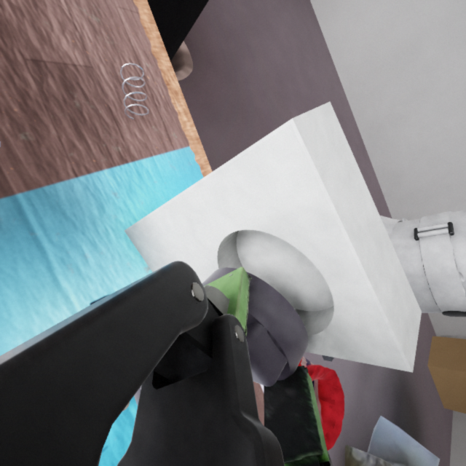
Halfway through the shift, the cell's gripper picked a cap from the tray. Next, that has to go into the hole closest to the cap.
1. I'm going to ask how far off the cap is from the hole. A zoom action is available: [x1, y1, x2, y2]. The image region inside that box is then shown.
[140, 160, 390, 410]
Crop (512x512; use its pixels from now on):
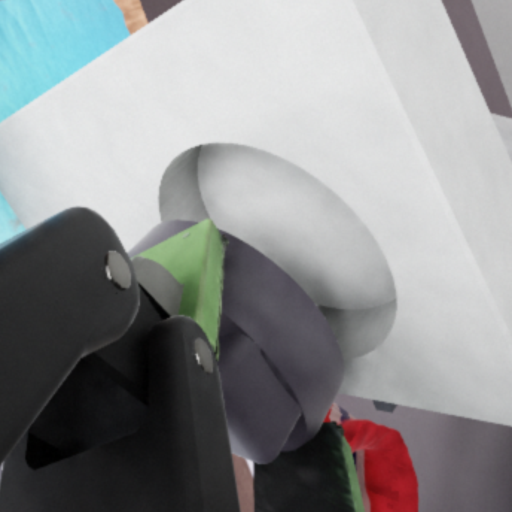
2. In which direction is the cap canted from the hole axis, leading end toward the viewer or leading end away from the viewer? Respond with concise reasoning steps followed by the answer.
If it were straight, the cap would be seen about 60° from end-on
It's seen about 63° from end-on
Its back end leans 63 - 60 = 3° away from the viewer, so its leading end points toward the viewer
Final answer: Toward
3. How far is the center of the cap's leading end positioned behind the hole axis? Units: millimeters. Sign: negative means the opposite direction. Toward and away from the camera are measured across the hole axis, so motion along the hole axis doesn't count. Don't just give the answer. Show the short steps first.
Leading end at [233, 312], hole at [260, 258]
Gap along the axis ≈ 3.1 mm
Pushed straight in, it lands at [240, 304]
Its miss has a component of 48.3 px away from the viewer
Scale that way ≈ 2.2 px/mm
Offset = 48.3 / 2.2 = 22.0 mm
Final answer: +22.0
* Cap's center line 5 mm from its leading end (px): [223, 326]
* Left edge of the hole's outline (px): [161, 177]
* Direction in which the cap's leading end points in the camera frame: [0.60, -0.53, 0.60]
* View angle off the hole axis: 54°
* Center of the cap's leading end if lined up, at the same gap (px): [254, 266]
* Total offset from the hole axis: 22.2 mm
